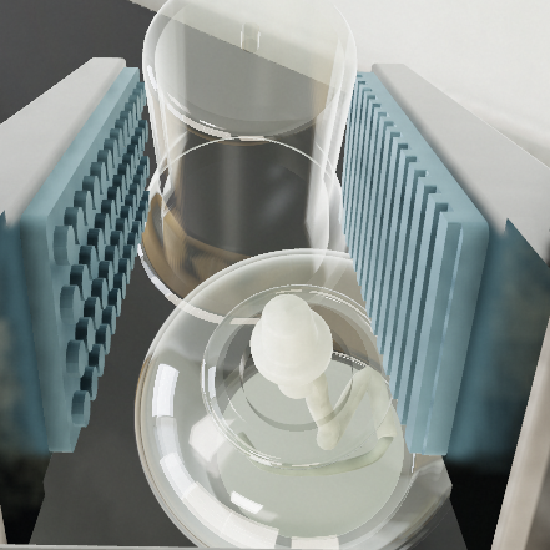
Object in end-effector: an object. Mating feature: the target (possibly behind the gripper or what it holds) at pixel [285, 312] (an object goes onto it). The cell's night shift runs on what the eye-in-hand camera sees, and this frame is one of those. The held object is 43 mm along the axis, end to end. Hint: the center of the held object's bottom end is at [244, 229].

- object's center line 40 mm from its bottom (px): [249, 46]
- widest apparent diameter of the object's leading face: 217 px
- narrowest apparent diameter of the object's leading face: 189 px
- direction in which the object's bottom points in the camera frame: [-0.01, 0.37, 0.93]
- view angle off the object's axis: 30°
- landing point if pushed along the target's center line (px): [264, 313]
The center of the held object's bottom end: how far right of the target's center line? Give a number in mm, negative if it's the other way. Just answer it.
-4.1
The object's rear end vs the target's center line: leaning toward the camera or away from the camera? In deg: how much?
toward, 2°
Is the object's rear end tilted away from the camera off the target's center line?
no
